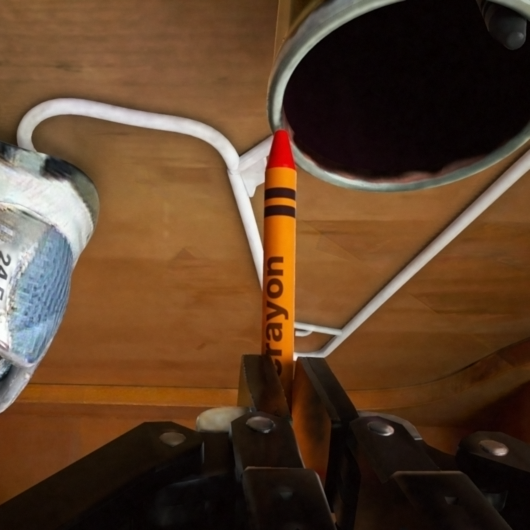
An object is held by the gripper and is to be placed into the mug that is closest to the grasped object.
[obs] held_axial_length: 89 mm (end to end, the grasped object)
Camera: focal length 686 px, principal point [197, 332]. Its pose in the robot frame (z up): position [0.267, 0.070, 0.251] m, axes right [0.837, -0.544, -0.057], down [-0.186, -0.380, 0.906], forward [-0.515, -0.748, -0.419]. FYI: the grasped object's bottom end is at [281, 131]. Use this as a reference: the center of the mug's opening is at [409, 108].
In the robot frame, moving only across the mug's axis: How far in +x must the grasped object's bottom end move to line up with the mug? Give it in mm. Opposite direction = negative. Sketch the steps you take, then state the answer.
Move right ≈ 33.1 mm, along [0.94, -0.35, 0.00]
Move away from the camera ≈ 4.0 mm, along [-0.35, -0.94, 0.00]
x: 33.1 × 0.94 + 4.0 × -0.35 = 29.7 mm
So: 29.7
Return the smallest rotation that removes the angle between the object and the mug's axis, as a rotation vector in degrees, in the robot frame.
[-17, 9, 0]
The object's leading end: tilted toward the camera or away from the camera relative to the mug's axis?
Toward
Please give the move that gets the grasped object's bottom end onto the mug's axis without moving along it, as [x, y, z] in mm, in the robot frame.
[29.6, -15.3, 0.0]
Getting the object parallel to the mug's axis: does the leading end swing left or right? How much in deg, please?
Left, 3°
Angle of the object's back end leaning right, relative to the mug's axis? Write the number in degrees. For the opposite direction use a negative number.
-3
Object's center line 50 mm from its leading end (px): [277, 320]
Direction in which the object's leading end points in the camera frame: [0.03, -0.99, 0.10]
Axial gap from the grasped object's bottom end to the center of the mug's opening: 6.5 mm
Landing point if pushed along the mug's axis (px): [281, 112]
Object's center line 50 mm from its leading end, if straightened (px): [279, 299]
